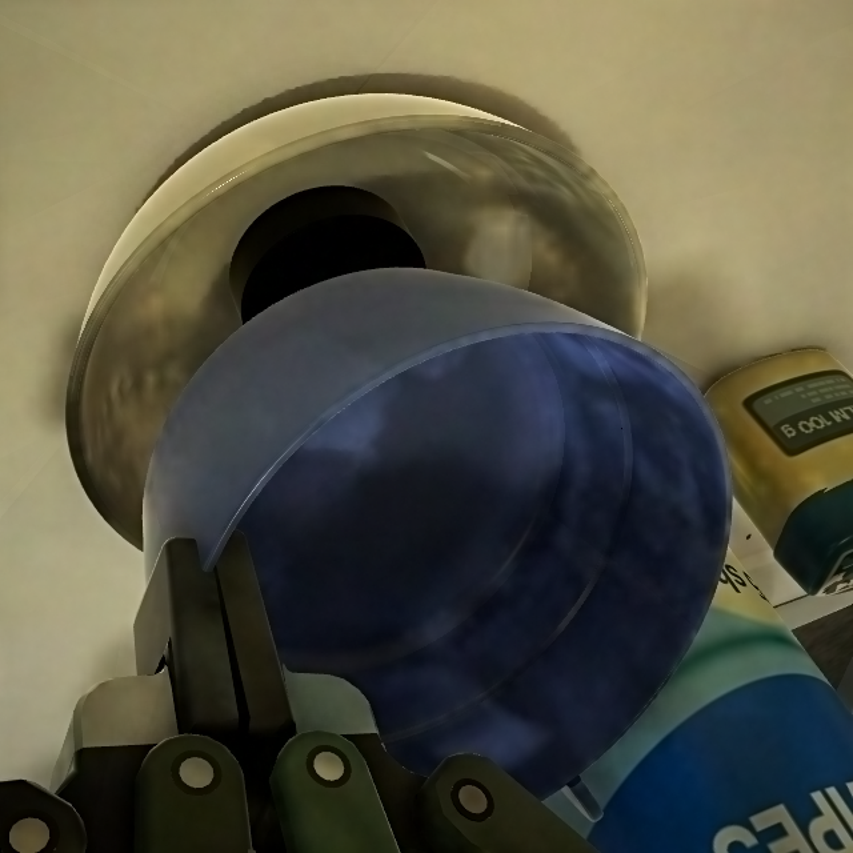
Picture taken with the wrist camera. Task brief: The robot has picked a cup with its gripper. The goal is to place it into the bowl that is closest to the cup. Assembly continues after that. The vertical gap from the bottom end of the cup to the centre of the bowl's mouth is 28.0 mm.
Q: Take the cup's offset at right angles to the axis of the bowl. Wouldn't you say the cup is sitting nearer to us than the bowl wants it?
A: Yes
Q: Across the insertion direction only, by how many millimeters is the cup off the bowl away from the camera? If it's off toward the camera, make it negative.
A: -7.3 mm
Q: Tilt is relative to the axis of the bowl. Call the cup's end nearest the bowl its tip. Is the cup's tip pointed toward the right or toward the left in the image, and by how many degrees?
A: Toward the left, 11°
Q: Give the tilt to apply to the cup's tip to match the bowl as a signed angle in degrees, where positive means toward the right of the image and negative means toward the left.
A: +11°
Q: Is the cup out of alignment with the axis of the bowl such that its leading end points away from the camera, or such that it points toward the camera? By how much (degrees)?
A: away, 15°
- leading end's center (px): x=368, y=481
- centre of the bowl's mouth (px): x=381, y=395
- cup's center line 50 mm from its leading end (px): x=484, y=613
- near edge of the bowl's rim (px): x=281, y=163
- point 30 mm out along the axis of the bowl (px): x=425, y=486
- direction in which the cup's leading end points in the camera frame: [-0.44, -0.41, 0.80]
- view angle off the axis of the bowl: 47°
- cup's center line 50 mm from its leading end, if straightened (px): x=454, y=680
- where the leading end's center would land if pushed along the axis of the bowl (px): x=330, y=394
